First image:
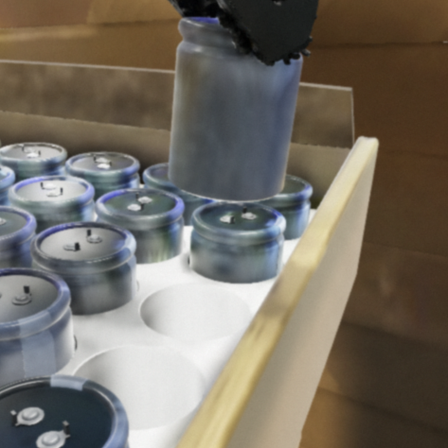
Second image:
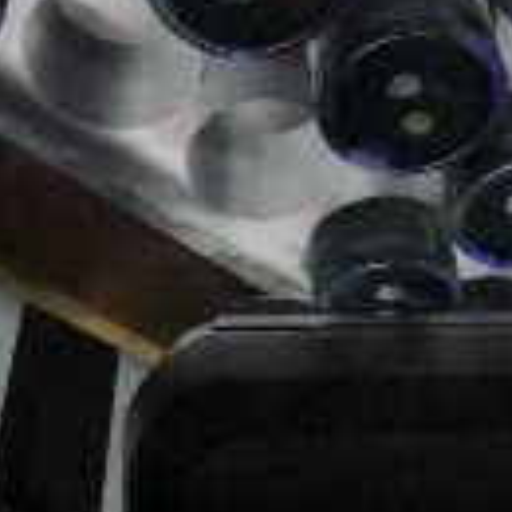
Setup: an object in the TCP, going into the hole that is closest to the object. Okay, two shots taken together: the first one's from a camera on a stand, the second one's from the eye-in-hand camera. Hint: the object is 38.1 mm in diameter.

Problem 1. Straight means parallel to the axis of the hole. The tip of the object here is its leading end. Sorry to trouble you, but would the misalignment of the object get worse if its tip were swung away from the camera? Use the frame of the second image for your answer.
No

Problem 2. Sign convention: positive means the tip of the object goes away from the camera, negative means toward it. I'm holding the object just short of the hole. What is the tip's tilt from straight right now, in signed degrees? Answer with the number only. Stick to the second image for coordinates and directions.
-4

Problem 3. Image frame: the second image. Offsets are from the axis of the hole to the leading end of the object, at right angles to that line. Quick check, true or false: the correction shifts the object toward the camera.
True

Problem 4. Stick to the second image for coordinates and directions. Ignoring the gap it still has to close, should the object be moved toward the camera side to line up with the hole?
Yes

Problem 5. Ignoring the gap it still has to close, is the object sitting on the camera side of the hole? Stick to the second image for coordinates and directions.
No
